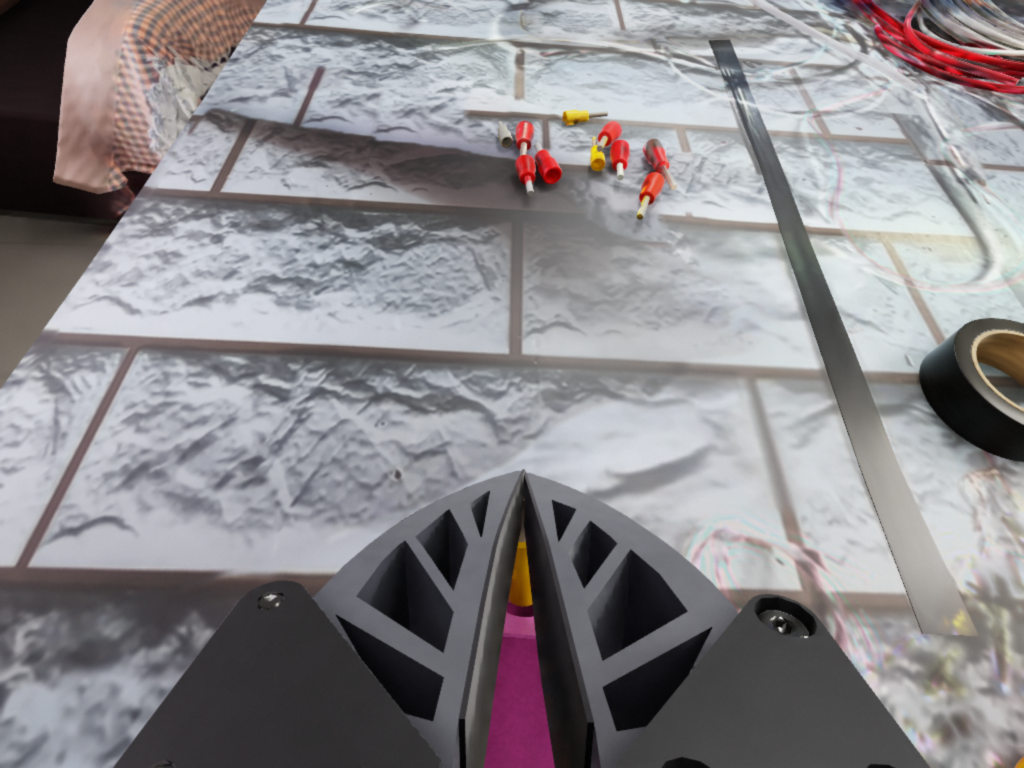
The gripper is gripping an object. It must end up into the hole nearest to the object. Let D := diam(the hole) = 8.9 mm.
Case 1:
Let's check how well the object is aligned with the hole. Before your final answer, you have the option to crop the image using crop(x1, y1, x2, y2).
crop(420, 470, 620, 670)
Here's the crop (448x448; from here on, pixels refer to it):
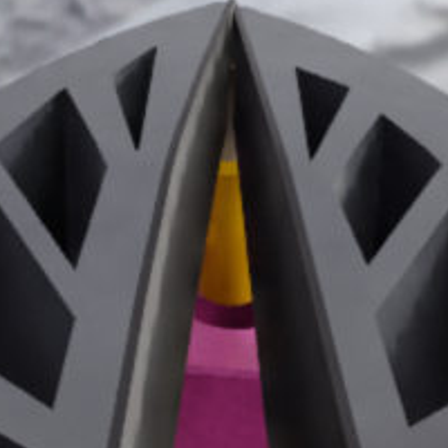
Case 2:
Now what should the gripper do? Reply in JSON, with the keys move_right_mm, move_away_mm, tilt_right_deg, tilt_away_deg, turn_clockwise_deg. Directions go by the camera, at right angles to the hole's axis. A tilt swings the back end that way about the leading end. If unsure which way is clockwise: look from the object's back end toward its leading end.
{"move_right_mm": -0.3, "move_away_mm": -1.9, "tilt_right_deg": 7, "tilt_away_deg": 22, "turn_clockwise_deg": 0}
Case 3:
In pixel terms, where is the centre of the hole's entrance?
(225, 312)
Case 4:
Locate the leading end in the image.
(231, 280)
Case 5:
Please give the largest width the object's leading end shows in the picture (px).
74
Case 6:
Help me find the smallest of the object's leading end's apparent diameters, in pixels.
51
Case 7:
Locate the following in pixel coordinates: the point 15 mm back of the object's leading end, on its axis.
(228, 161)
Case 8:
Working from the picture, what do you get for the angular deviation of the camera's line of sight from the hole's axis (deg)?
70
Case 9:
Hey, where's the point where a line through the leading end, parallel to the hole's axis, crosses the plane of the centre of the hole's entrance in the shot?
(228, 306)
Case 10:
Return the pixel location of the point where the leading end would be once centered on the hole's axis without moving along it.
(228, 286)
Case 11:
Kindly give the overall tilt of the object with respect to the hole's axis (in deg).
23
